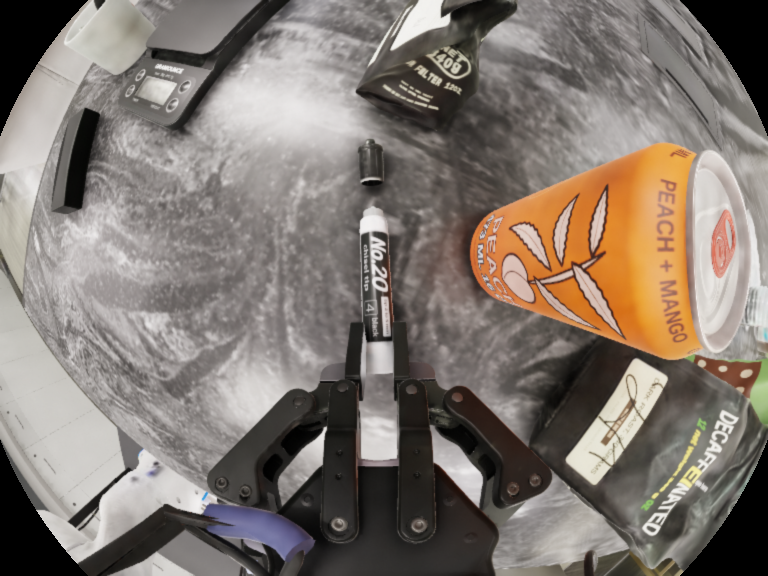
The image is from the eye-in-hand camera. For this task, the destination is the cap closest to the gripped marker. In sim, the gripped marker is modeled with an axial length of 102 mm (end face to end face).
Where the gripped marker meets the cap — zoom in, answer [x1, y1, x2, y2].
[300, 140, 440, 280]
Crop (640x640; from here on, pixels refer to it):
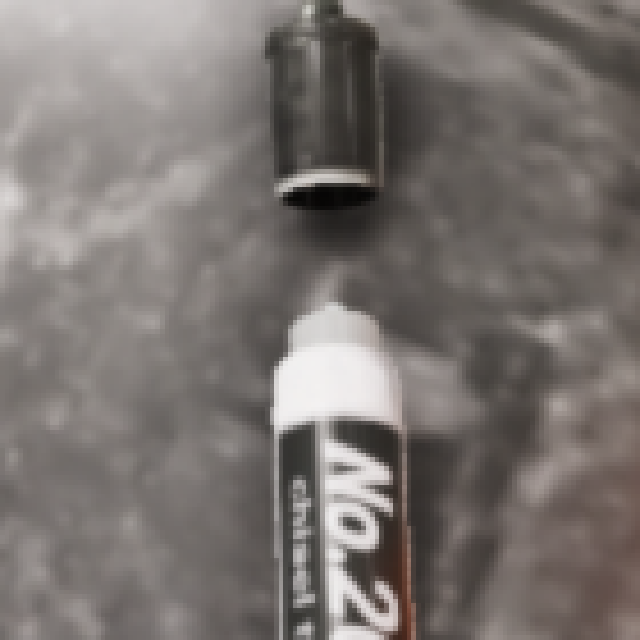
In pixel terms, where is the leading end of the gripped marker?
(333, 304)
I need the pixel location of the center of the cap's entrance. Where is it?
(329, 197)
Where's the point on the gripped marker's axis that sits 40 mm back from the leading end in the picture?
(344, 575)
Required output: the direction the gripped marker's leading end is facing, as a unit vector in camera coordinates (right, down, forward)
[-0.05, -0.98, 0.21]
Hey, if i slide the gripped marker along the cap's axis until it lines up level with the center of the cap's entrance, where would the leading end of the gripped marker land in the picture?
(328, 197)
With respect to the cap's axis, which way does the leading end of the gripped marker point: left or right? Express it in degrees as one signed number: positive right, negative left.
1
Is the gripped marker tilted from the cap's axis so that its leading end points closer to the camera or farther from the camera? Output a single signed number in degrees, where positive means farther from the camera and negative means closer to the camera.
17
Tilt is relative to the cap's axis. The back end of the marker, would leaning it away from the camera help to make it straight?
Yes
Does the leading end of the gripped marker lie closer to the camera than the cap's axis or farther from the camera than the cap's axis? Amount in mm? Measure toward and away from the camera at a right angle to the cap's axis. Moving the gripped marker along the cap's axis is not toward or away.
Hard to tell from this view: probably between 3.0 mm closer and 8.0 mm farther. I'd look again from closer, or from another side.
